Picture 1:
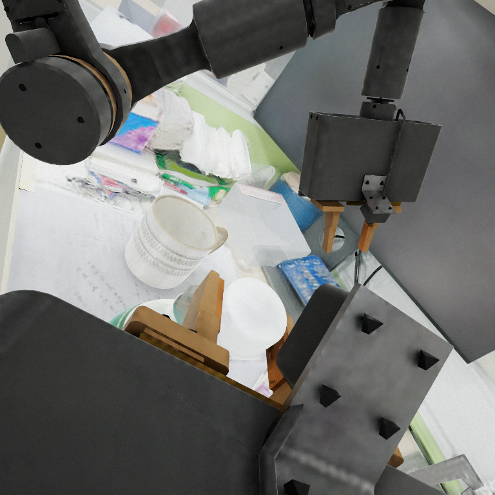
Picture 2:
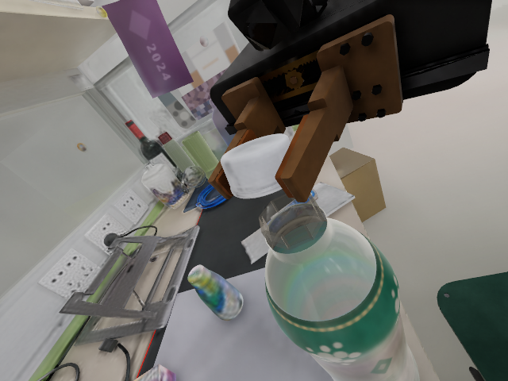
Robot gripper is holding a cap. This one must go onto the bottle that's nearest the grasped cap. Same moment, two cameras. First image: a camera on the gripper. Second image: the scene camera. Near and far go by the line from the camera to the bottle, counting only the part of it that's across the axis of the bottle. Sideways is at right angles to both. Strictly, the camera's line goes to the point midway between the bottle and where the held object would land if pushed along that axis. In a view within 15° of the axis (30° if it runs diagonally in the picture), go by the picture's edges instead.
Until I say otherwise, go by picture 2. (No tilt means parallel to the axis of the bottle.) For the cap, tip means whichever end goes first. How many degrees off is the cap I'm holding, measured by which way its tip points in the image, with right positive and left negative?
-10°
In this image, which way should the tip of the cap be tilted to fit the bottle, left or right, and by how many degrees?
Right, 10 degrees
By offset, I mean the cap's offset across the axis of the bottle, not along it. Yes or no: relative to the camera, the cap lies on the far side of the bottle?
Yes
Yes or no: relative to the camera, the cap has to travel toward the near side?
Yes
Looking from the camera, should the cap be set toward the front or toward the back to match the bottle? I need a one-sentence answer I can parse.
It should be set toward the front.
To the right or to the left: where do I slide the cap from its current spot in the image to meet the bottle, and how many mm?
To the right, 1.4 mm
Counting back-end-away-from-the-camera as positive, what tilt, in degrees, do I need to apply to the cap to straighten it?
-6 degrees
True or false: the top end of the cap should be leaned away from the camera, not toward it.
False
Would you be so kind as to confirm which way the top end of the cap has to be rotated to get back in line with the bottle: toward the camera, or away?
Toward
